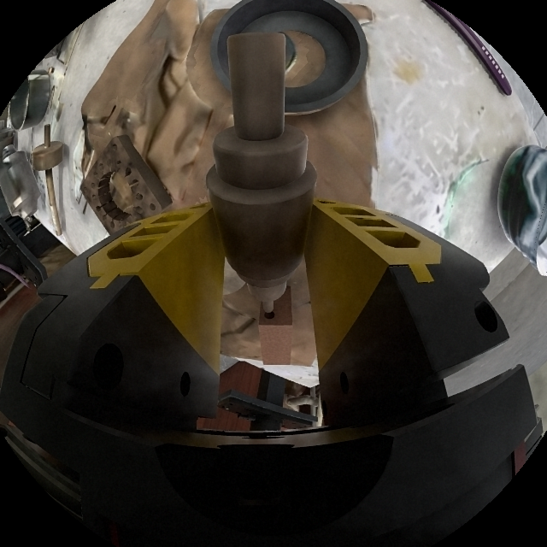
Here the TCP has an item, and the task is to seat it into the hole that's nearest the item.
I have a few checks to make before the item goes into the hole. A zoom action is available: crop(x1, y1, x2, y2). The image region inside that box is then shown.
crop(230, 260, 330, 360)
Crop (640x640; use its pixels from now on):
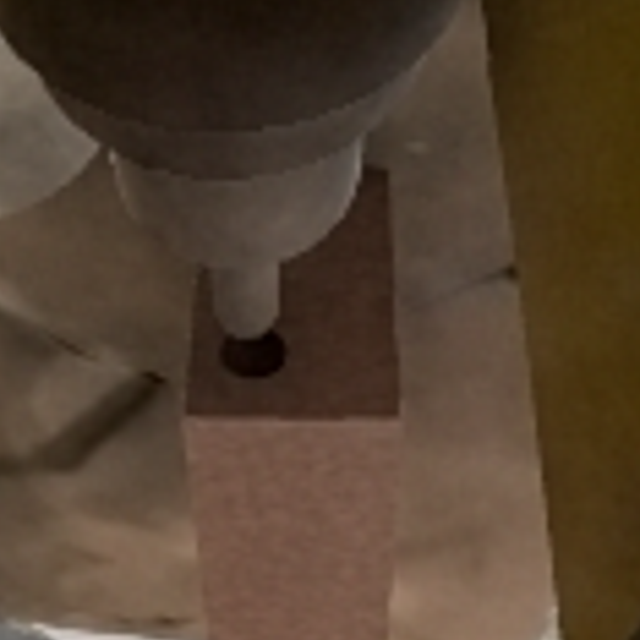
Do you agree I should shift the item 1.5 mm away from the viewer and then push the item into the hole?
Not yet. That move goes the wrong way. Swing the item's back end 20° away from the viewer, pivoting on its leading end. Move the item 1.5 mm toward the viewer. Then slide it straight in.
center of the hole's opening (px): [253, 352]
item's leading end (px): [246, 310]
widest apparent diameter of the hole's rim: 69 px
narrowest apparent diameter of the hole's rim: 51 px
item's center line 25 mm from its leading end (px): [240, 201]
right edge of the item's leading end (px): [278, 308]
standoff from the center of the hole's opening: 5.2 mm
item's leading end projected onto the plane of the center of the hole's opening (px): [248, 342]
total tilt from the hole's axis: 20°
